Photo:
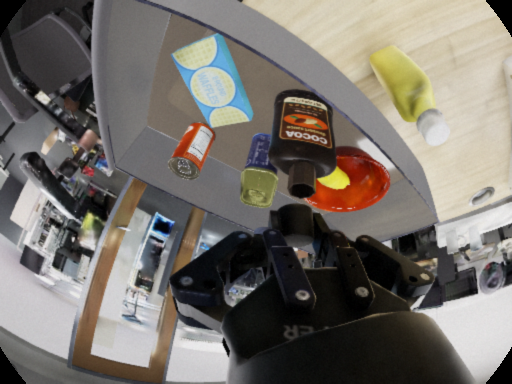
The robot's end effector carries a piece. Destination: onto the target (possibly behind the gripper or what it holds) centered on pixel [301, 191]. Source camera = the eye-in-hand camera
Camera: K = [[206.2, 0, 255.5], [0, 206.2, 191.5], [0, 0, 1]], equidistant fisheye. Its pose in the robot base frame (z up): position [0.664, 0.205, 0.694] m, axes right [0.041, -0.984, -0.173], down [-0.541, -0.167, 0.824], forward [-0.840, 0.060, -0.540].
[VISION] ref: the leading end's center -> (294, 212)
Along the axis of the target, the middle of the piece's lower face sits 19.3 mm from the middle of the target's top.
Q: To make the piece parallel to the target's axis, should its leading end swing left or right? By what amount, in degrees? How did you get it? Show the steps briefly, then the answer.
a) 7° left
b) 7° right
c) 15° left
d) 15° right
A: Leading end at (294, 212)
20 mm back along its center line: (295, 234)
If it were straight, that would be at (292, 234)
The difference has a component of 2.9 px right
At about 1.26 px/mm, that's 2.9 / 1.26 = 2.3 mm
Its tail end leans asin(2.3 / 20) = 7° that way, so its leading end points left
So: b
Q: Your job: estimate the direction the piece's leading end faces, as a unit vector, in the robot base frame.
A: [-0.03, 0.11, -0.99]
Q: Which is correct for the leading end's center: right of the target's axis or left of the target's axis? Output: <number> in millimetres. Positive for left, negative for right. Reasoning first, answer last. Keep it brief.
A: Leading end at (294, 212), target at (301, 191)
Gap along the axis ≈ 19.3 mm
Pushed straight on, it lands at (296, 193)
Its miss has a component of 5.5 px left
Scale that way ≈ 1.13 px/mm
Offset = 5.5 / 1.13 = 4.9 mm
So: 4.9
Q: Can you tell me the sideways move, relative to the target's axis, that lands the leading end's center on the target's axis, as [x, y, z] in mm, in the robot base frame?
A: [5.0, -4.0, 0.0]
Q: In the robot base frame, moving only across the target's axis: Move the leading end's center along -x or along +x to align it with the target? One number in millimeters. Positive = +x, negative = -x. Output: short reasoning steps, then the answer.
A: Move right ≈ 4.8 mm, along [0.18, -0.98, 0.00]
Move farther from the camera ≈ -4.2 mm, along [-0.98, -0.18, 0.00]
x: 4.8 × 0.18 + -4.2 × -0.98 = 5.0 mm
So: 5.0
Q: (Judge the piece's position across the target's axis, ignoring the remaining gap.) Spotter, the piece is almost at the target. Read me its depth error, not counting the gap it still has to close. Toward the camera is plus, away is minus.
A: -4.2 mm
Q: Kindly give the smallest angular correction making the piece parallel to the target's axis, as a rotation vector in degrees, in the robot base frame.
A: [-6, -2, 0]
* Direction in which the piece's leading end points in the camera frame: [0.06, -0.82, 0.57]
